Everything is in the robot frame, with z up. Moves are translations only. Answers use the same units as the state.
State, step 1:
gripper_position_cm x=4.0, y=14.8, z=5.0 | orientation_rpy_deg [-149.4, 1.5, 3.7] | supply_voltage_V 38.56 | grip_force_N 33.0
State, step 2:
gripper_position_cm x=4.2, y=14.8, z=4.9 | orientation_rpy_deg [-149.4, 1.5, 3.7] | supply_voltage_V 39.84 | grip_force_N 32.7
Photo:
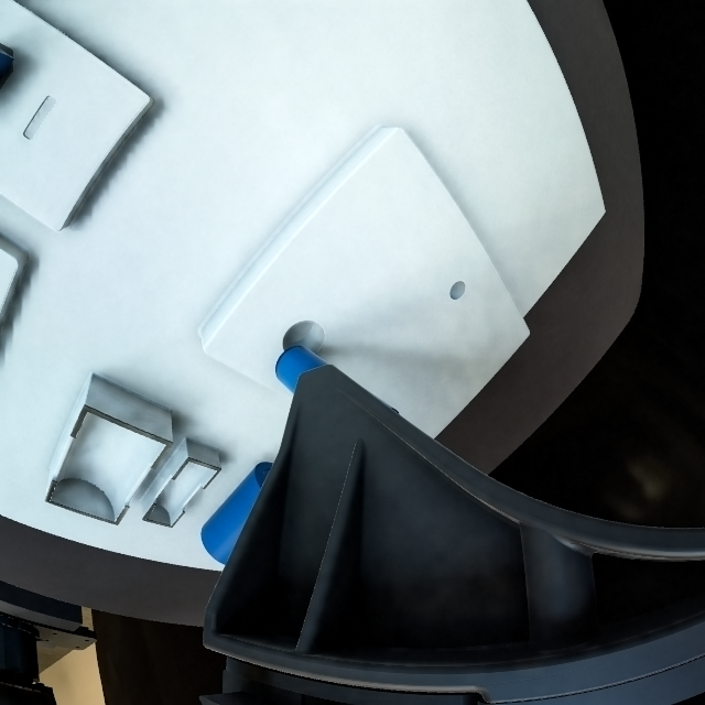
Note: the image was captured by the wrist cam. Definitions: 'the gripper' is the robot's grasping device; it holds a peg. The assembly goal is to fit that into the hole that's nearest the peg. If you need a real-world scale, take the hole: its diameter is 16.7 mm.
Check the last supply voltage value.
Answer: 39.84 V

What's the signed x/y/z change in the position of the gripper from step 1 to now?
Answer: x=0.2, y=0.0, z=-0.1

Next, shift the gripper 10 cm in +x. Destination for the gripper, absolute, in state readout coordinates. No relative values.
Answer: x=14.2, y=14.8, z=4.9

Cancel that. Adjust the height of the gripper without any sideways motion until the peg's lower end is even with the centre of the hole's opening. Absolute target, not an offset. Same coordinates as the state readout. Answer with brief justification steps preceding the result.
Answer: Now at x=4.2, y=14.8, z=4.9
Move by x=0.0, y=0.0, z=-0.8
x: 4.2 + 0.0 = 4.2
y: 14.8 + 0.0 = 14.8
z: 4.9 - 0.8 = 4.1
=> x=4.2, y=14.8, z=4.1
